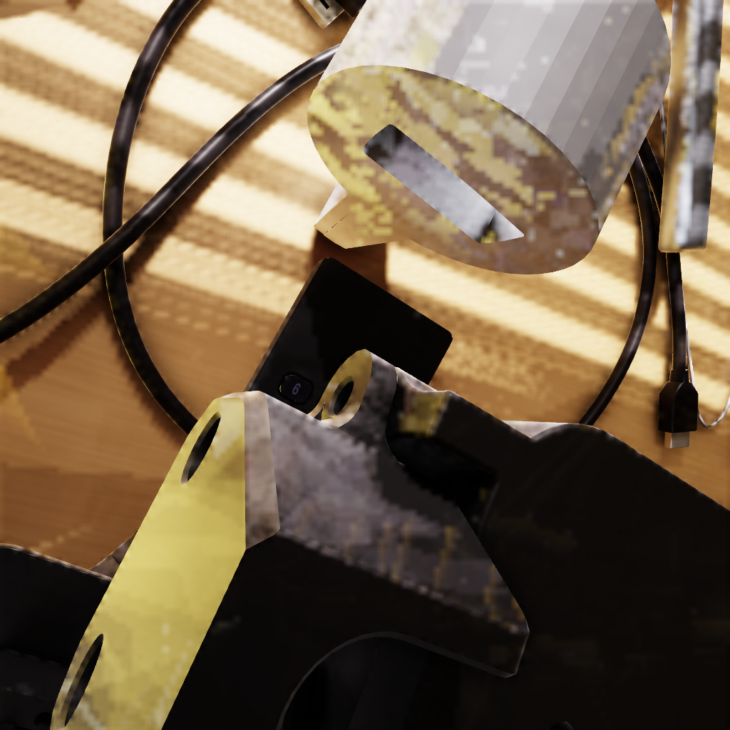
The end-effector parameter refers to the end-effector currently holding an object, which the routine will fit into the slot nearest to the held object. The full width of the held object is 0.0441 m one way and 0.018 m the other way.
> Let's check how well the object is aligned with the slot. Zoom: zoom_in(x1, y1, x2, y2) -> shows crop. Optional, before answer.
zoom_in(250, 0, 650, 400)
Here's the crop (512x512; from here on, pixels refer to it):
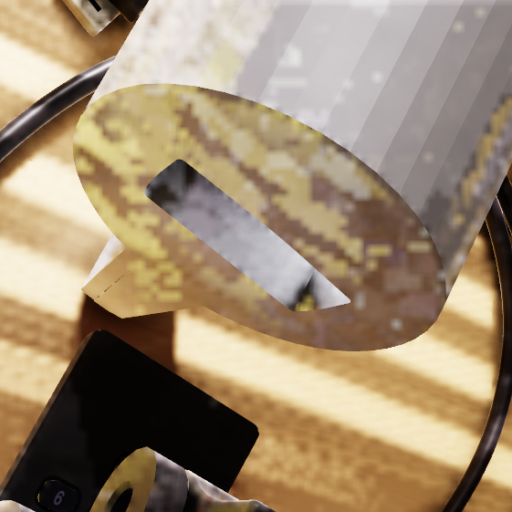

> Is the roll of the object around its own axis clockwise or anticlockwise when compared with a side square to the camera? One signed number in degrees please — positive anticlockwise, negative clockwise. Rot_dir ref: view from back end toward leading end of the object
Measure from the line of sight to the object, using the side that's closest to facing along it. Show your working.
Across its leading end, its midline runs from (91,328) to (248,427)
Square to the camera, that would run from (88,332) to (256,426)
So it's rolled about 15° clockwise
Final answer: -15

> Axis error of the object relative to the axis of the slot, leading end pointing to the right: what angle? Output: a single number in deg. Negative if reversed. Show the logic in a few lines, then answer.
Leading end at (172,379)
10 mm back along its center line: (151,418)
If it were straight, that would be at (152,417)
The difference has a component of 0.9 px to the left
At about 4.43 px/mm, that's 0.9 / 4.43 = 0.2 mm
Its back end leans asin(0.2 / 10) = 1° that way, so its leading end points to the right
Final answer: 1

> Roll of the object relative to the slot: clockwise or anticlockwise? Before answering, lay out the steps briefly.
Across its leading end, its midline runs from (91,328) to (248,427)
Matched to the slot, that would run from (94,327) to (244,427)
So it's rolled about 6° anticlockwise
Final answer: Anticlockwise

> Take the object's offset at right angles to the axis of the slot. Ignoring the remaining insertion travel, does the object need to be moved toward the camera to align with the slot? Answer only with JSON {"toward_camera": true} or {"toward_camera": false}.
{"toward_camera": true}

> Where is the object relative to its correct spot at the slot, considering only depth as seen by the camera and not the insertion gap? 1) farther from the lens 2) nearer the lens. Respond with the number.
1

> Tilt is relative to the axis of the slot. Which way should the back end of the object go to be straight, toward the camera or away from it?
Toward the camera, by 5°.

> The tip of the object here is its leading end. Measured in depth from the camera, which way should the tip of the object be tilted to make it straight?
Away from the camera
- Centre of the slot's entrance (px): (246,245)
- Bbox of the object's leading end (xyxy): [91, 326, 260, 428]
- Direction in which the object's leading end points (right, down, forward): [0.48, -0.87, 0.07]
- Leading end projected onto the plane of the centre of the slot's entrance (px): (228,275)
